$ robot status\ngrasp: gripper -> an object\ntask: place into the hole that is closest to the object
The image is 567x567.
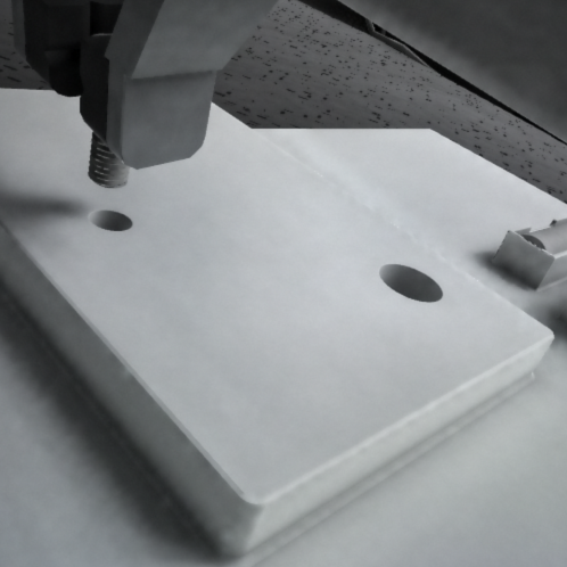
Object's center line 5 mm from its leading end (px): (110, 157)
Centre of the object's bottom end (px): (107, 178)

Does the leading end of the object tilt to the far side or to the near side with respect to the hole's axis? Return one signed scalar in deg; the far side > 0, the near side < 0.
6

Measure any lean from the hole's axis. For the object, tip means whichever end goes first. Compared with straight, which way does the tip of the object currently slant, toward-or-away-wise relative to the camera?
Away from the camera

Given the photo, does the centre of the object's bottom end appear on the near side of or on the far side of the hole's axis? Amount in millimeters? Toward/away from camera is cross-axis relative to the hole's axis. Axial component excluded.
Far side, 2 mm

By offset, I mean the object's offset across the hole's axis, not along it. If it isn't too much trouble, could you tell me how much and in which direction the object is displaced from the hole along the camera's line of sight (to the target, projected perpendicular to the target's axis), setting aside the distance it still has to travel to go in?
2 mm away from the camera
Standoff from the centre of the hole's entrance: 8 mm
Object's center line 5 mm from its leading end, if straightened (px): (111, 156)
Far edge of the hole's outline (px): (112, 210)
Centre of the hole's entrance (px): (110, 219)
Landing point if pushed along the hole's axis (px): (102, 213)
